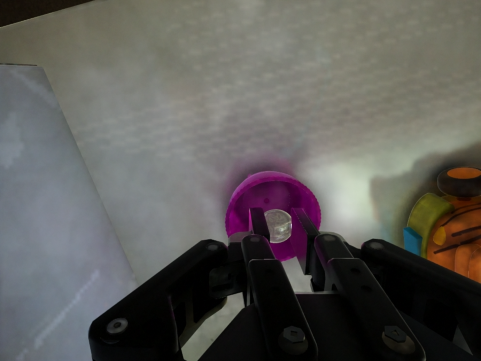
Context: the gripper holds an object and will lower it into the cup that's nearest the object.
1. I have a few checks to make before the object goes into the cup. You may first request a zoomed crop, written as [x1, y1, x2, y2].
[180, 150, 340, 310]
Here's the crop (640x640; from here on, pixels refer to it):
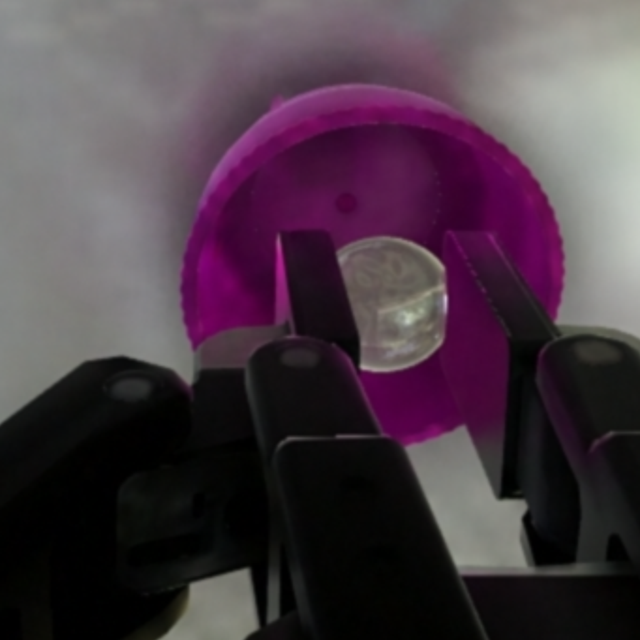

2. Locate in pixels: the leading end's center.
(379, 297)

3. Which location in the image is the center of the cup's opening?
(374, 290)

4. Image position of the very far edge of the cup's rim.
(421, 432)

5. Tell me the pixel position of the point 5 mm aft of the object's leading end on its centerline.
(385, 312)

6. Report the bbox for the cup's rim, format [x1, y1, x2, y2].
[196, 124, 550, 440]

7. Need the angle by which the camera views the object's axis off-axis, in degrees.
27

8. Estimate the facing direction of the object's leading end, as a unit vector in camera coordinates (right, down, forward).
[-0.04, -0.28, 0.96]

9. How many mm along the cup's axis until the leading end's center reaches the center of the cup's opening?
3 mm

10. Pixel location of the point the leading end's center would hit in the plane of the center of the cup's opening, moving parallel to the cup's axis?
(376, 287)

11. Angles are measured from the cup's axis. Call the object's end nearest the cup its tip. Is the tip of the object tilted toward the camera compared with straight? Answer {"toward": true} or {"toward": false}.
{"toward": false}
